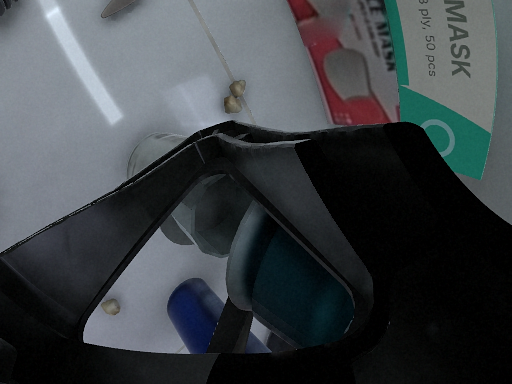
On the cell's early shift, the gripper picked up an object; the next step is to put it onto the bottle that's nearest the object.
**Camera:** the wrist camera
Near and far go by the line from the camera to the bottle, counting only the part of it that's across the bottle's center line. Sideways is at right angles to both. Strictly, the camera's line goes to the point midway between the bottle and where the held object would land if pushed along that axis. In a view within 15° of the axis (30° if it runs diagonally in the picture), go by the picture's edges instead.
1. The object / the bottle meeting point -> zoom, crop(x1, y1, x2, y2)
crop(120, 84, 420, 384)
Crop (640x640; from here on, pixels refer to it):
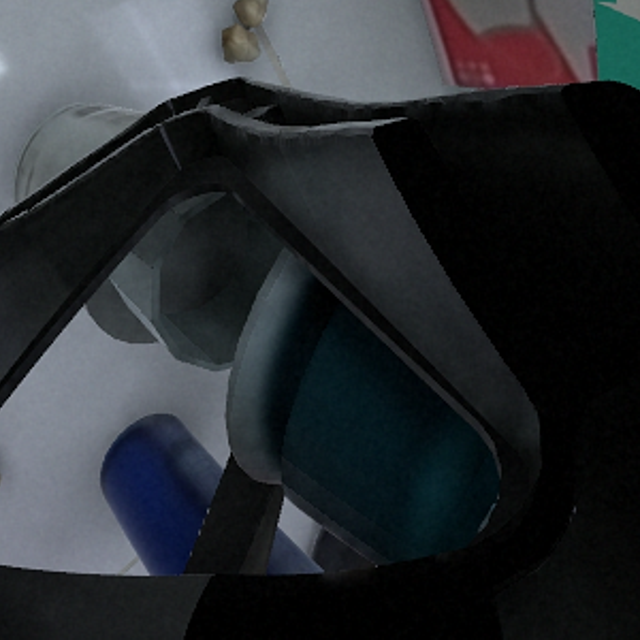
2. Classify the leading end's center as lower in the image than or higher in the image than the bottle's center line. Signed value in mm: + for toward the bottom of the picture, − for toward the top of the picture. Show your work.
Leading end at (364, 327), bottle at (243, 281)
Gap along the axis ≈ 24.6 mm
Pushed straight on, it lands at (245, 261)
Its miss has a component of 18.5 px toward the top of the picture
Scale that way ≈ 6.64 px/mm
Offset = 18.5 / 6.64 = 2.8 mm
Final answer: -2.8
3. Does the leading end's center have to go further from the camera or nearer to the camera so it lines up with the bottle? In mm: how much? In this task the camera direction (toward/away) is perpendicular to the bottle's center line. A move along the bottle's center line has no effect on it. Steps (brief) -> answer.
Leading end at (364, 327), bottle at (243, 281)
Gap along the axis ≈ 24.6 mm
Pushed straight on, it lands at (245, 261)
Its miss has a component of 8.4 px nearer to the camera
Scale that way ≈ 5.14 px/mm
Offset = 8.4 / 5.14 = 1.6 mm
Final answer: Further, 1.6 mm
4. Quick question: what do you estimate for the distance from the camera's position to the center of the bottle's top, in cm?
7.5 cm
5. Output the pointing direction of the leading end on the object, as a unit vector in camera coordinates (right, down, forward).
[-0.62, -0.26, 0.74]
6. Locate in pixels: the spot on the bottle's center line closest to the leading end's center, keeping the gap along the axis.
(359, 352)
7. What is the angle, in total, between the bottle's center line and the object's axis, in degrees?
1°
